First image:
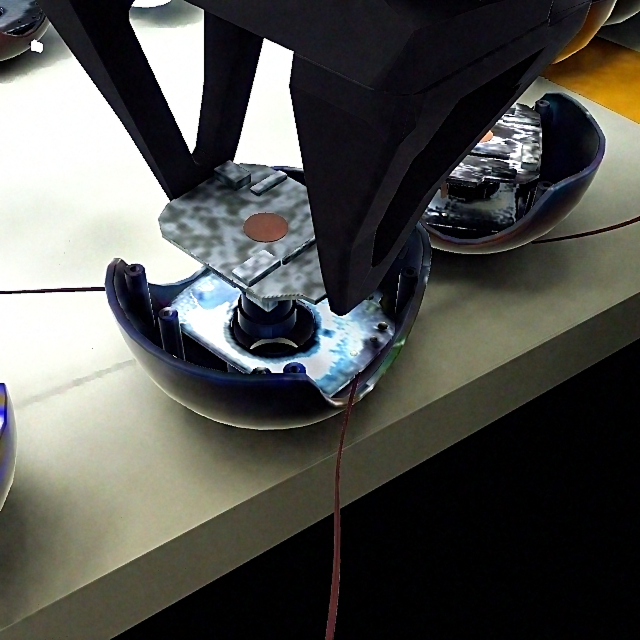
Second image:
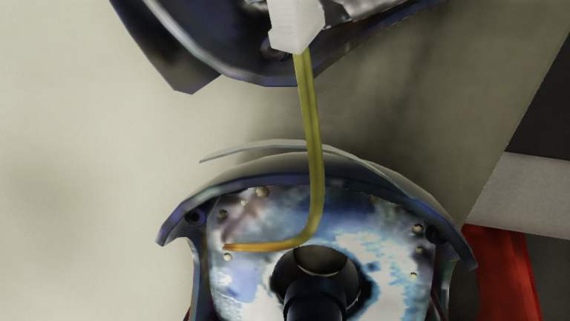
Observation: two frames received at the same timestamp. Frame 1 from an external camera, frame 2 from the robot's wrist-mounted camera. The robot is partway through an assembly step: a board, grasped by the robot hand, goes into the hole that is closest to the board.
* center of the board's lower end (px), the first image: (267, 318)
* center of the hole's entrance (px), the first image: (273, 322)
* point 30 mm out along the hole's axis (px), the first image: (270, 237)
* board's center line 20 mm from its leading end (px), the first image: (266, 266)
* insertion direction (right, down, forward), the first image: [-0.02, 0.73, 0.69]
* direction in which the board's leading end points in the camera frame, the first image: [-0.04, 0.68, 0.74]
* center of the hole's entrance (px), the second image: (316, 283)
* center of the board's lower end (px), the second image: (315, 298)
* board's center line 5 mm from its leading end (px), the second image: (314, 311)
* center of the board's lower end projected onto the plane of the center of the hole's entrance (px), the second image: (316, 290)
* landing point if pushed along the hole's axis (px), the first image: (267, 327)
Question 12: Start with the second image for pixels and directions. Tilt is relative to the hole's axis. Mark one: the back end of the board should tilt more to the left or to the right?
left
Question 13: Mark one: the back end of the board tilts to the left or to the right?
right
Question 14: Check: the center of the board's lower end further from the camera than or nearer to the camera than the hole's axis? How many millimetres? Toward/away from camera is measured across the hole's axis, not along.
3 mm further
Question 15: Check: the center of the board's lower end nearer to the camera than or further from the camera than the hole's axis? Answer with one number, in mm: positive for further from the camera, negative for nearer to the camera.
3
